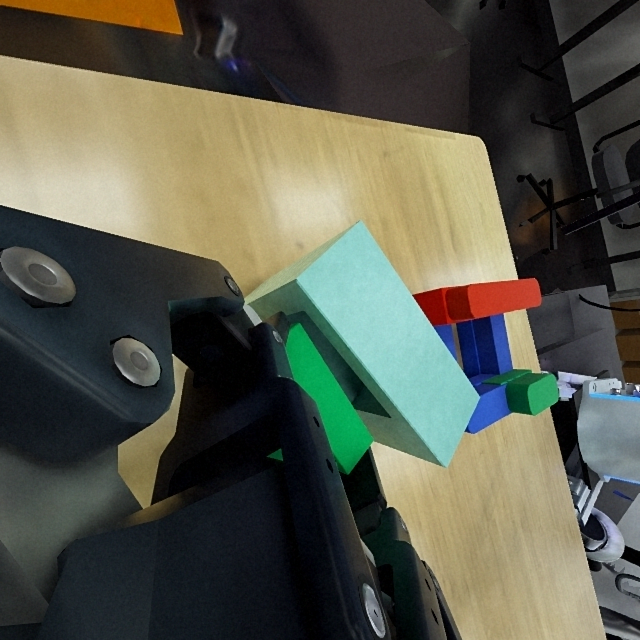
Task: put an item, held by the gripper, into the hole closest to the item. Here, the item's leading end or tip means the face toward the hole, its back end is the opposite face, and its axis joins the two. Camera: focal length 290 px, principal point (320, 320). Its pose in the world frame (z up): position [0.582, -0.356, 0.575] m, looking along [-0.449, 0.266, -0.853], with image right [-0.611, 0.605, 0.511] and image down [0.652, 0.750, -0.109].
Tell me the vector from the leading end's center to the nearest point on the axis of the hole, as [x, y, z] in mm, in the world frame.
[0.0, 0.2, -2.0]
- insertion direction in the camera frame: [0.61, -0.65, 0.45]
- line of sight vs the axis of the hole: 69°
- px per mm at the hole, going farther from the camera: 0.7
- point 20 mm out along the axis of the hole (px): (303, 399)
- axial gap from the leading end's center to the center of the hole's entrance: 10.3 mm
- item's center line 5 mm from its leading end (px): (311, 390)

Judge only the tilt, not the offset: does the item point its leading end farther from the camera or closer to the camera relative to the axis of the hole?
farther

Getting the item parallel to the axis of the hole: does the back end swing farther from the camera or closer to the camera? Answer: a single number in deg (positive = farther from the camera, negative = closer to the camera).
6

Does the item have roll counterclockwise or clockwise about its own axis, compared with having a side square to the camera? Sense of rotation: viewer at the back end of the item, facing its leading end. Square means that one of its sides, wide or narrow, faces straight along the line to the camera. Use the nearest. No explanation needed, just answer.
clockwise

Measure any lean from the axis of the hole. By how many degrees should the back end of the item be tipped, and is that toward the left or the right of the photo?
6°, toward the right.
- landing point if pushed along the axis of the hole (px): (332, 367)
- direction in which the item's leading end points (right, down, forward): [0.66, -0.53, 0.53]
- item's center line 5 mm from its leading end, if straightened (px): (312, 391)
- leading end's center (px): (318, 383)

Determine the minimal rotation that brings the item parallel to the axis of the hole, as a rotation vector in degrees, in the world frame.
[0, 3, 8]
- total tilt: 9°
